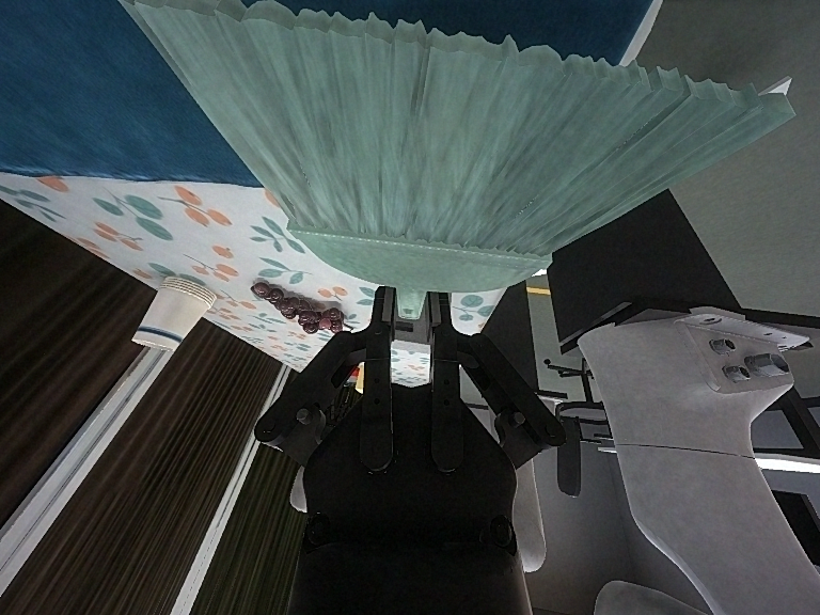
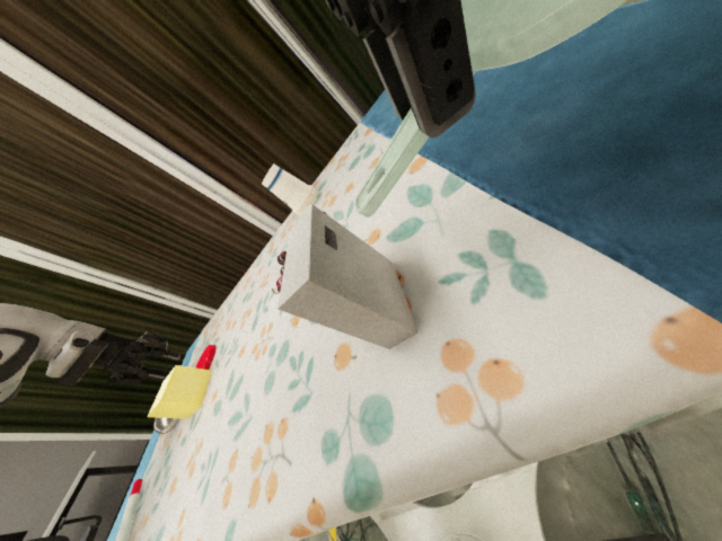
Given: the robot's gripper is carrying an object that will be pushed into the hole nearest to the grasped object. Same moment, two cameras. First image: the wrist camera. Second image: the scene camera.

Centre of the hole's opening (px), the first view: x=403, y=326
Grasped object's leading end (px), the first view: x=409, y=315
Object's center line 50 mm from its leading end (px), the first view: x=412, y=296
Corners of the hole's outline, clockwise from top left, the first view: x=394, y=320, x=414, y=323, x=412, y=332, x=392, y=329
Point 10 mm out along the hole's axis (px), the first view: x=403, y=322
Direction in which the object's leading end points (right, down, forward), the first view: [-0.05, 0.29, 0.95]
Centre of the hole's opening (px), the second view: x=330, y=237
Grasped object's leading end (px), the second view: x=360, y=211
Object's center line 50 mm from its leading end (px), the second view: x=417, y=127
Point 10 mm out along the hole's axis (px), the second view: x=340, y=227
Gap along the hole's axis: 27.7 mm
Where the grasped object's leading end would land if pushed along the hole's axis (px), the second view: x=331, y=241
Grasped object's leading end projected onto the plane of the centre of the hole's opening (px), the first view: x=407, y=327
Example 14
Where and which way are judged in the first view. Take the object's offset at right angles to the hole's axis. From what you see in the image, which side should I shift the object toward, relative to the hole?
The left
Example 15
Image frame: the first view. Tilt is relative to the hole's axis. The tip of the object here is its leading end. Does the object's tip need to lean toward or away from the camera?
It needs to lean toward the camera.
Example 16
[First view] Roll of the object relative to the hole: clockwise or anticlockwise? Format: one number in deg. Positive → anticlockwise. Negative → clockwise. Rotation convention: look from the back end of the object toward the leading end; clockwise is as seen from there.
2
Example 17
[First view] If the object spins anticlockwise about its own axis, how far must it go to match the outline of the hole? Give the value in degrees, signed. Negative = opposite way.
-2
